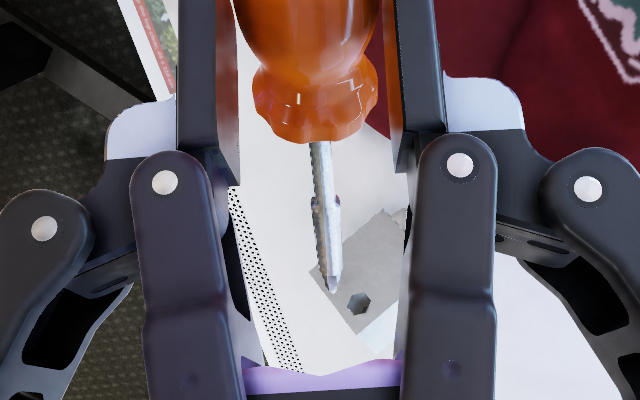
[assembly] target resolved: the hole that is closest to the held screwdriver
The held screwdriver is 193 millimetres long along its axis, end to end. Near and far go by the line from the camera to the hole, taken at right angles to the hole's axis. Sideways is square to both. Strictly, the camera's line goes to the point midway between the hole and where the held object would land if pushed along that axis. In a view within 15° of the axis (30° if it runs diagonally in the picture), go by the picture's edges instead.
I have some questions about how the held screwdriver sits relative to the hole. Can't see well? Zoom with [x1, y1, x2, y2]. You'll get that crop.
[250, 210, 390, 350]
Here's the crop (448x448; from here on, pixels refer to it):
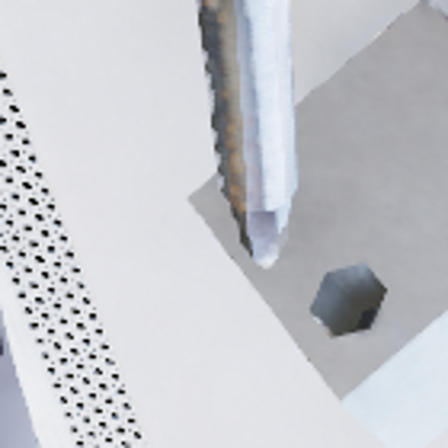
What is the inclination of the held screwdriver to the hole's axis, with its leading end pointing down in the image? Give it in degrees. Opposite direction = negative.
17
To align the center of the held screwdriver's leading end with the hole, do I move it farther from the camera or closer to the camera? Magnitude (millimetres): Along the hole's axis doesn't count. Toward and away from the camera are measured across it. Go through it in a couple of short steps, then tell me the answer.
Leading end at (266, 262), hole at (348, 300)
Gap along the axis ≈ 16.9 mm
Pushed straight in, it lands at (318, 313)
Its miss has a component of 12.7 px farther from the camera
Scale that way ≈ 7.01 px/mm
Offset = 12.7 / 7.01 = 1.8 mm
So: closer, 1.8 mm
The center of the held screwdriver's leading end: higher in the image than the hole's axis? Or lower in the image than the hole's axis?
lower
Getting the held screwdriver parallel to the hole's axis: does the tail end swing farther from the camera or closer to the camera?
farther
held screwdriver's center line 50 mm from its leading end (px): (246, 41)
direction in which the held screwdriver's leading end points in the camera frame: [0.06, 0.55, 0.83]
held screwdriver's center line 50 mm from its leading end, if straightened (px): (73, 74)
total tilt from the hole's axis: 20 degrees
